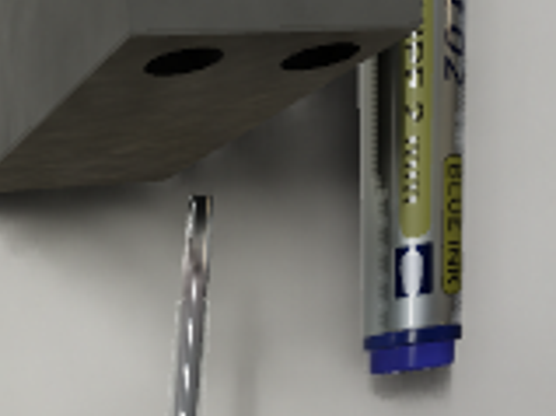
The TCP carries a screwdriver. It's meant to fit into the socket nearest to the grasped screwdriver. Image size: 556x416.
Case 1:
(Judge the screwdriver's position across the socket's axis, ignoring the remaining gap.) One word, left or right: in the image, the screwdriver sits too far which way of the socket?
right
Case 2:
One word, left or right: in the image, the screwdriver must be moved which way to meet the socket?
left
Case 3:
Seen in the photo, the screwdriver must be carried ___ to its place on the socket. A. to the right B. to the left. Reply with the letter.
B
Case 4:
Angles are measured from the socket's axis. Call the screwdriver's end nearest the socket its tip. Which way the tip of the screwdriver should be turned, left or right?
It should be turned to the left.
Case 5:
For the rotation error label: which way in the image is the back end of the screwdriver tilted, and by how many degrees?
Left, 8°
